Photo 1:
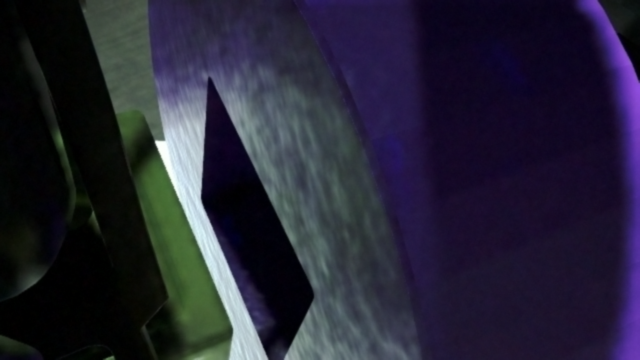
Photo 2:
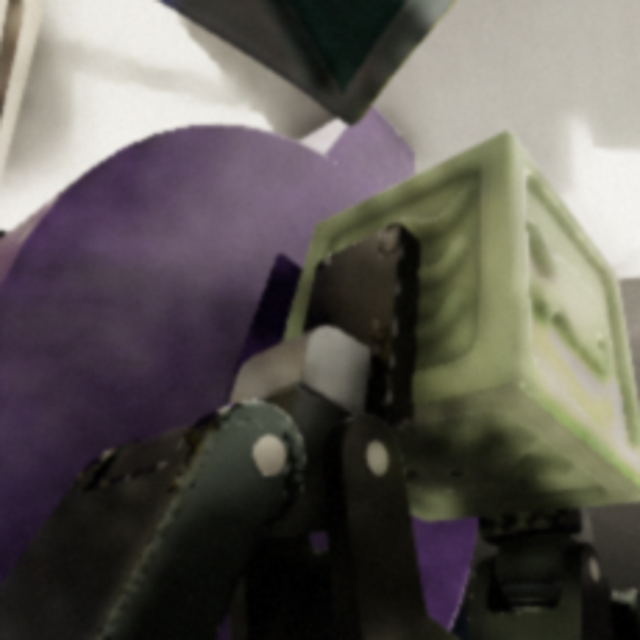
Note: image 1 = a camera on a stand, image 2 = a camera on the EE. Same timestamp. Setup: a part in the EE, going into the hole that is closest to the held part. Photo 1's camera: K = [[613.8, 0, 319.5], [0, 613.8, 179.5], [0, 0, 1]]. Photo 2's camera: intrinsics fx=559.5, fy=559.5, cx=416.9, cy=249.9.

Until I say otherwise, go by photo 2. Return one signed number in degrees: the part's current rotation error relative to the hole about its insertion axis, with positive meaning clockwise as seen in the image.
-2
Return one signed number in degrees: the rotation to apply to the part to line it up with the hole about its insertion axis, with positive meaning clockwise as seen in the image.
2
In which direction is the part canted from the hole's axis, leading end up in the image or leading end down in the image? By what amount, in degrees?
down, 1°
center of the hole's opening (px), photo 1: (244, 236)
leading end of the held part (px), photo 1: (186, 268)
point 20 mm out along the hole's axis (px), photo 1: (160, 264)
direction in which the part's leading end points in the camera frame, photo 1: [0.88, -0.28, 0.37]
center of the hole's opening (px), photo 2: (327, 395)
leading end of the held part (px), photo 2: (368, 371)
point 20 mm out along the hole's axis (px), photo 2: (388, 380)
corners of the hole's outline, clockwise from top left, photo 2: (278, 250), (407, 351), (377, 545), (197, 466)
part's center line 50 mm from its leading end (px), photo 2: (563, 315)
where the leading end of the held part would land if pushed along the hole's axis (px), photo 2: (324, 383)
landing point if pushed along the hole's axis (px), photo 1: (246, 248)
